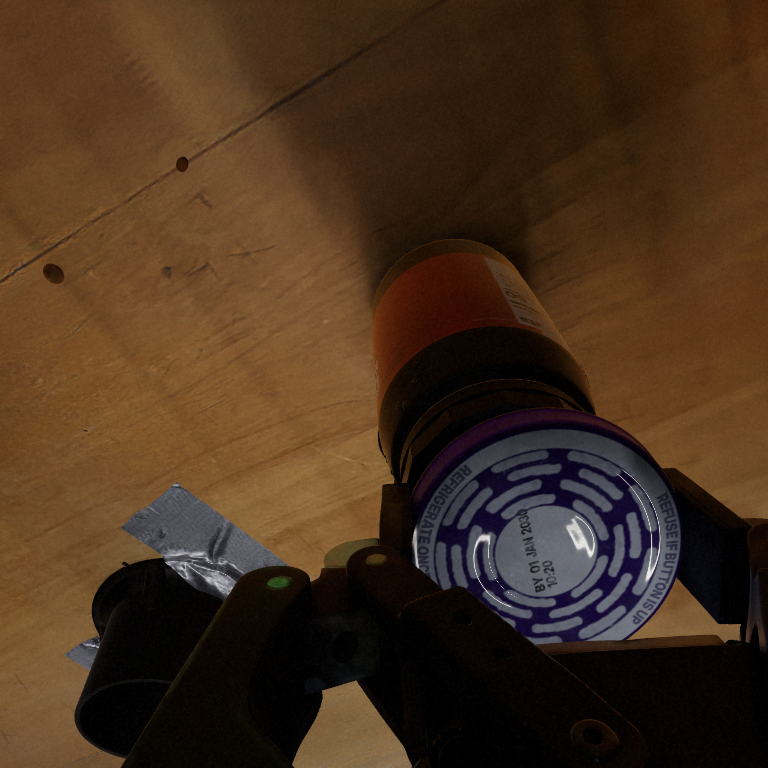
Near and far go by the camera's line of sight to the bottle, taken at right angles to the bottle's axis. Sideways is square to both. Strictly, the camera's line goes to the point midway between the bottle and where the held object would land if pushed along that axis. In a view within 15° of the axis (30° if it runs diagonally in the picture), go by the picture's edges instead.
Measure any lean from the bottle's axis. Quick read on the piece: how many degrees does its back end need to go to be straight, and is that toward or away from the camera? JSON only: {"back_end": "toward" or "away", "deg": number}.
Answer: {"back_end": "away", "deg": 14}
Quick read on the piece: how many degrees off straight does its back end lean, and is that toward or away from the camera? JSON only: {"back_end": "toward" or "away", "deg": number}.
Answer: {"back_end": "toward", "deg": 14}
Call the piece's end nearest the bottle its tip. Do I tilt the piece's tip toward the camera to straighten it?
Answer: Yes.
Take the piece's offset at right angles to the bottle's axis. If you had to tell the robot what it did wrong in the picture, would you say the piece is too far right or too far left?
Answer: I'd say it's too far right.
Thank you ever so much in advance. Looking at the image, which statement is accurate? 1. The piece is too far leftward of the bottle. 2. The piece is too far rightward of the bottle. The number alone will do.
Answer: 2
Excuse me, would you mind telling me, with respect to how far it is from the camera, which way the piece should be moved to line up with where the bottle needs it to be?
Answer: Farther from the camera
